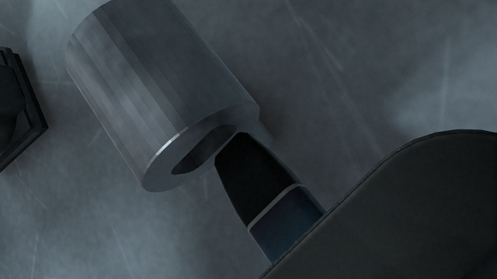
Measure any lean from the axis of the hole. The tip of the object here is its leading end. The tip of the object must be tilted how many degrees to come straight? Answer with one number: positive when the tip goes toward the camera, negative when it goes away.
+13°
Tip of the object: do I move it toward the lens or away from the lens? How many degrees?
Toward the lens, 13°
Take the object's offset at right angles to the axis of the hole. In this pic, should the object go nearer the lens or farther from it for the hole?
Nearer
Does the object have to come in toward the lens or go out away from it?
in
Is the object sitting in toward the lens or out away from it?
out
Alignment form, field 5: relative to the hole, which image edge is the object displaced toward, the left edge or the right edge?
Right edge
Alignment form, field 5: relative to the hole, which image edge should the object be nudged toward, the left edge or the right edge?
Left edge
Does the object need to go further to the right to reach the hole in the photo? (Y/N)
N
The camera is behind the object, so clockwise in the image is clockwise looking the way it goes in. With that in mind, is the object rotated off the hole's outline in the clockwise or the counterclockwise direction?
It's rotated off in the clockwise direction.
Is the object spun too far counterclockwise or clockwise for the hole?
Clockwise
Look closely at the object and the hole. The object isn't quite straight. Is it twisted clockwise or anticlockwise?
clockwise
